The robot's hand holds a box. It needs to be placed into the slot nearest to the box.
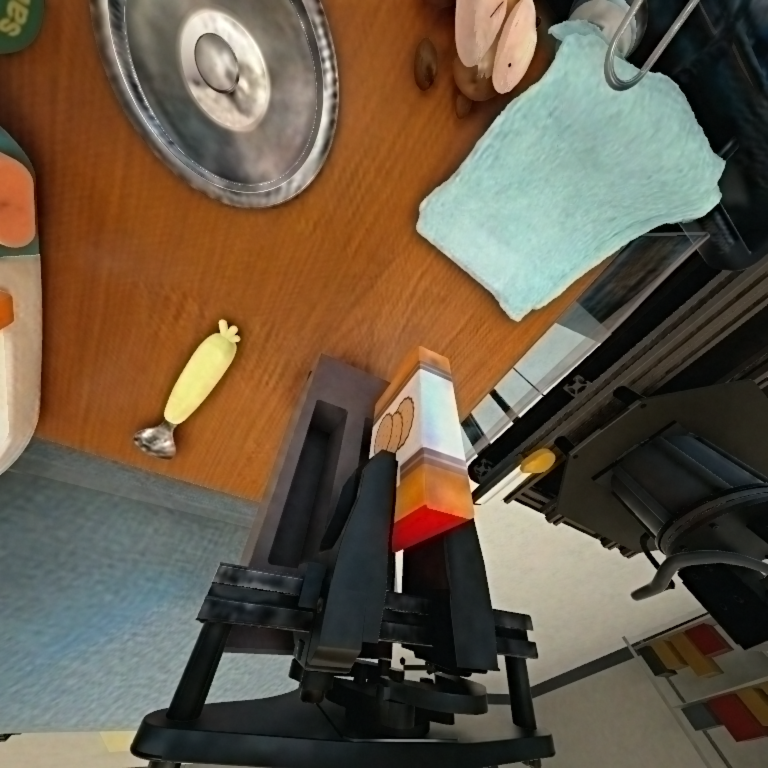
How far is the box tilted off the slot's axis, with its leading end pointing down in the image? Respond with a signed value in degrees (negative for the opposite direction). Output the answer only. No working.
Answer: +4

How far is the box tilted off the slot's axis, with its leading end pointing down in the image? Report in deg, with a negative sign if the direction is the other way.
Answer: +4

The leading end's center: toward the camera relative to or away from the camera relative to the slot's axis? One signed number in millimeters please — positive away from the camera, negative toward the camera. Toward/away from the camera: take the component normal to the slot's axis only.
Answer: +7.0

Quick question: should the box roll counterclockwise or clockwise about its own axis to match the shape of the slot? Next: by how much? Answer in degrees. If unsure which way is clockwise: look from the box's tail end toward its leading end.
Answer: Counterclockwise, 1°

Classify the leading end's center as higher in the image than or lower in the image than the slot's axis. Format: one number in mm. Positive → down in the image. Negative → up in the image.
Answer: -4.6

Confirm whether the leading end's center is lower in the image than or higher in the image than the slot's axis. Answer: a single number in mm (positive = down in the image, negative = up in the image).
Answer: -4.6

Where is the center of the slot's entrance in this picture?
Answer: (372, 484)

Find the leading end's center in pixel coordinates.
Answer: (384, 465)

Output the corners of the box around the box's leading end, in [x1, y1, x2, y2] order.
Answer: [357, 403, 401, 553]

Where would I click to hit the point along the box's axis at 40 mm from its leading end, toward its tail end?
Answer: (429, 421)

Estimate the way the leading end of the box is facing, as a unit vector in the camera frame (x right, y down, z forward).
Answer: [-0.43, 0.62, 0.65]

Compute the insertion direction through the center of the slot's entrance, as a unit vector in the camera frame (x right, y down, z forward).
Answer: [-0.48, 0.56, 0.67]

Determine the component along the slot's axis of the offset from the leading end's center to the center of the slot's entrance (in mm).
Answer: 6.6 mm

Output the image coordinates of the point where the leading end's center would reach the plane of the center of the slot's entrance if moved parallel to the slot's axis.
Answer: (377, 469)

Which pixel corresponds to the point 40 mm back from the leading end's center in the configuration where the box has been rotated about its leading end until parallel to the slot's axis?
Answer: (434, 427)

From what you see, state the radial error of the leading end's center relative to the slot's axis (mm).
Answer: 8.3 mm
